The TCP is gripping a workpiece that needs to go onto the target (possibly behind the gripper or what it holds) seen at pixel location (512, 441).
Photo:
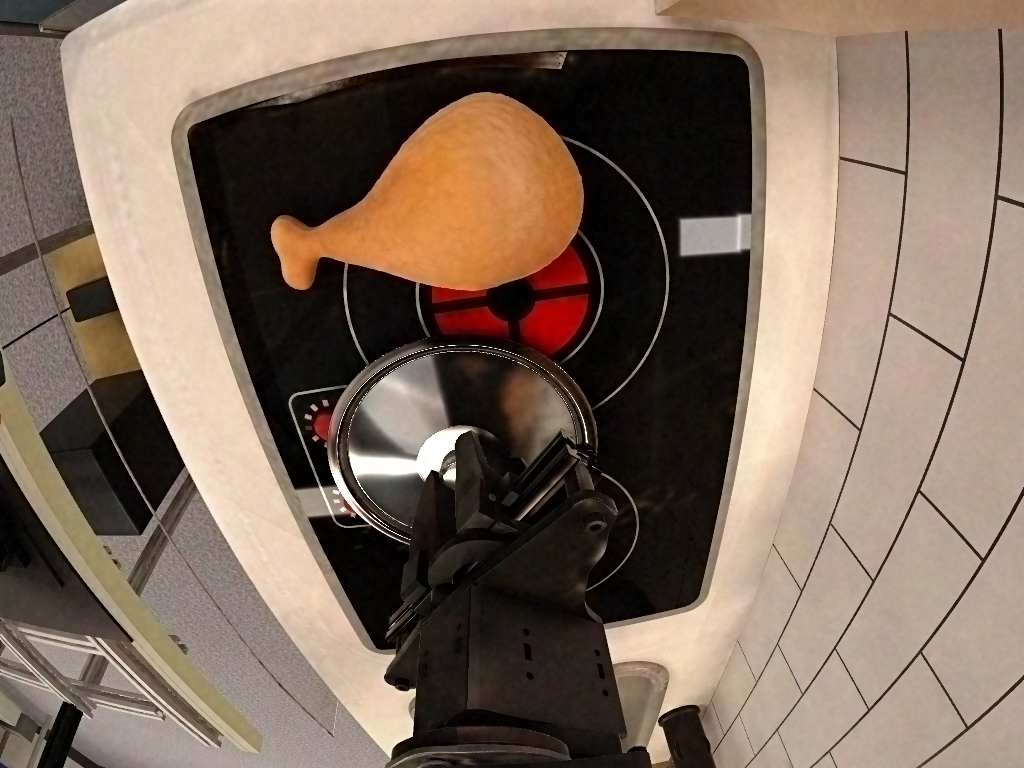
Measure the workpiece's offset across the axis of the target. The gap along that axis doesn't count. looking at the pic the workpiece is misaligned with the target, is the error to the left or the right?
to the left
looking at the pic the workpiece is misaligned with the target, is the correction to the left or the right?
to the right
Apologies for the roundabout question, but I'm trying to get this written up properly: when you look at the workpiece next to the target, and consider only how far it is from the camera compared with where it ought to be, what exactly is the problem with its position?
It's too far from the camera
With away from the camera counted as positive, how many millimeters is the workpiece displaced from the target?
1 mm
